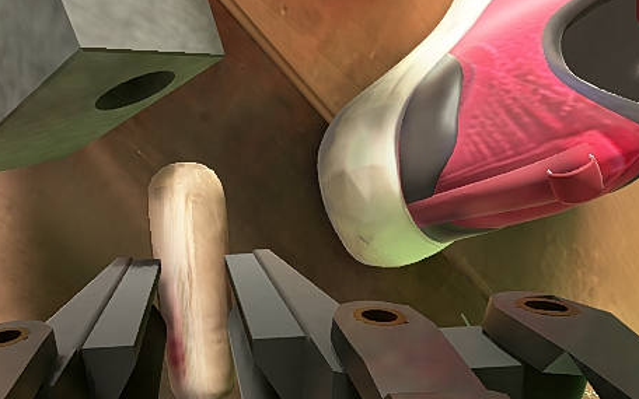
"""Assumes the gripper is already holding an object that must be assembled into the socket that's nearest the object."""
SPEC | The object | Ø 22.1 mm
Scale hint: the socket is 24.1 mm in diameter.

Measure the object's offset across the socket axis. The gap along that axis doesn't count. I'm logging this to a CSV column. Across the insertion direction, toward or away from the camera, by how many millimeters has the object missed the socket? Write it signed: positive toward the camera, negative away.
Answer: 9.5
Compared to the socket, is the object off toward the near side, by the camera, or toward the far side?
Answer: Toward the near side, 9.5 mm.
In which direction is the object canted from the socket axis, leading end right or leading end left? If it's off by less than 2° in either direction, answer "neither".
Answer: right
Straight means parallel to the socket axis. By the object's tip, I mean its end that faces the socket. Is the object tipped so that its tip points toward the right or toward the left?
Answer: Its tip points toward the right.
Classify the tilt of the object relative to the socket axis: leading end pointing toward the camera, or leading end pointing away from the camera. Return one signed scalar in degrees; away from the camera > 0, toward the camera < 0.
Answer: +4.2
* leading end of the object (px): [181, 164]
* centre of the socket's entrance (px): [135, 91]
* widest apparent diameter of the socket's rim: 86 px
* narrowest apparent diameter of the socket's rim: 24 px
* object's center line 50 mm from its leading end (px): [198, 339]
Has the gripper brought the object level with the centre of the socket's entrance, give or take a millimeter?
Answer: no
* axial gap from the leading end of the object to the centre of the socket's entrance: 23.2 mm
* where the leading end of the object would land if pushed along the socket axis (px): [149, 74]
